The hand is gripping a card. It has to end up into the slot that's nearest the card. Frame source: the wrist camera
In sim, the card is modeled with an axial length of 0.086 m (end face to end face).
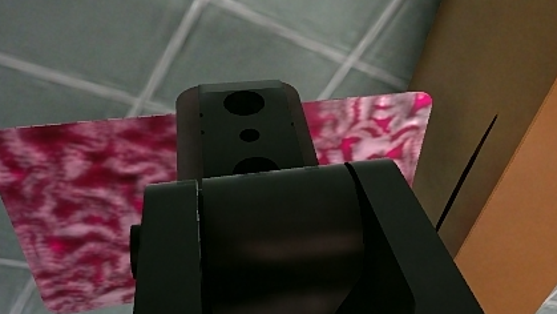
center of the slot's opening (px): [454, 194]
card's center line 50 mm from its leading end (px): [205, 210]
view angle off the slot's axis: 60°
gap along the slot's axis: 0.0155 m
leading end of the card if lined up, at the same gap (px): [402, 193]
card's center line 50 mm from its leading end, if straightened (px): [205, 176]
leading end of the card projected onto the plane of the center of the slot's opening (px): [467, 181]

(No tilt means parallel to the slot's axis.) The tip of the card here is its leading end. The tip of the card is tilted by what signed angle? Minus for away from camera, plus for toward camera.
+5°

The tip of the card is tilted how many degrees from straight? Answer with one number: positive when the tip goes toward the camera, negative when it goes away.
+5°

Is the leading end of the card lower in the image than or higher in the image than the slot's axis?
higher

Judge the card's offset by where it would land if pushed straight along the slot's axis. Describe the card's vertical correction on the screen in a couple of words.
Move it down

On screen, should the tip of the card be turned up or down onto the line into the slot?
down

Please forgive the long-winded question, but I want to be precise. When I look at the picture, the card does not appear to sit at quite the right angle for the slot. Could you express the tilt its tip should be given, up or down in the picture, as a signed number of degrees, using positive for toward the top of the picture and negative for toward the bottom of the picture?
-8°

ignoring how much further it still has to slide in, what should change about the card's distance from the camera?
make it farther

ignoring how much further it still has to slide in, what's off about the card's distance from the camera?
it's too close
